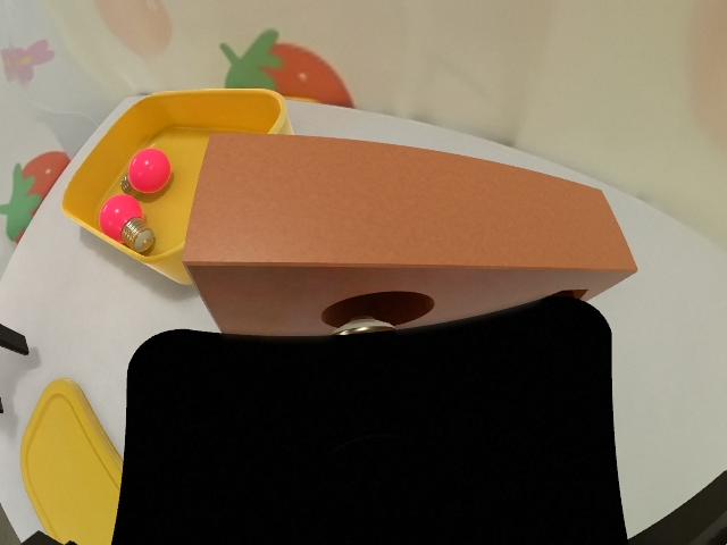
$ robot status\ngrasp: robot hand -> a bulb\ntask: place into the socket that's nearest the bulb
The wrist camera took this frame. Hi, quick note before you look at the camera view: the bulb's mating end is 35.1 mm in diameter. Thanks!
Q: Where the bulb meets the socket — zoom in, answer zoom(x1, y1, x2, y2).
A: zoom(260, 160, 560, 460)
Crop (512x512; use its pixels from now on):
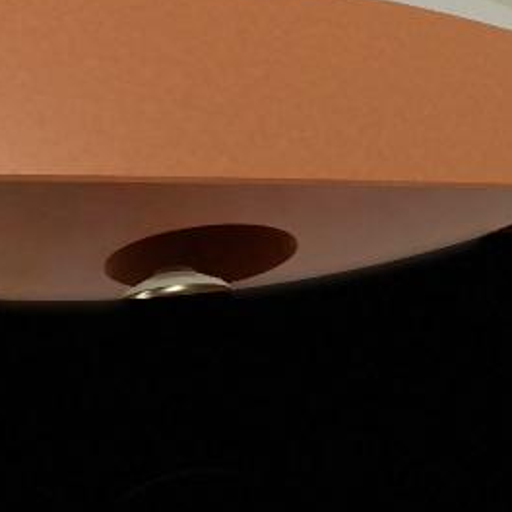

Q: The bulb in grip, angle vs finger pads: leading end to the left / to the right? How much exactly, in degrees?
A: Unclear from this view: probably between 22° left and 8° right. A closer look or another angle would help.

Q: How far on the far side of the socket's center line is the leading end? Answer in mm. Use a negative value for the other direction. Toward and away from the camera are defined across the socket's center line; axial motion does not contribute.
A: -2

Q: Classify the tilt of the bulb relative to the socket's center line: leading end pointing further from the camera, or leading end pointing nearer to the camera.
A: nearer
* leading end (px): (172, 268)
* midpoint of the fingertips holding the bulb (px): (199, 476)
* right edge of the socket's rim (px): (297, 249)
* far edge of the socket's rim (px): (202, 287)
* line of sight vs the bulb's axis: 75°
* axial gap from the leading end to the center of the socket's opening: 1 mm
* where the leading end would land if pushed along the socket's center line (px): (172, 262)
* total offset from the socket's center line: 6 mm
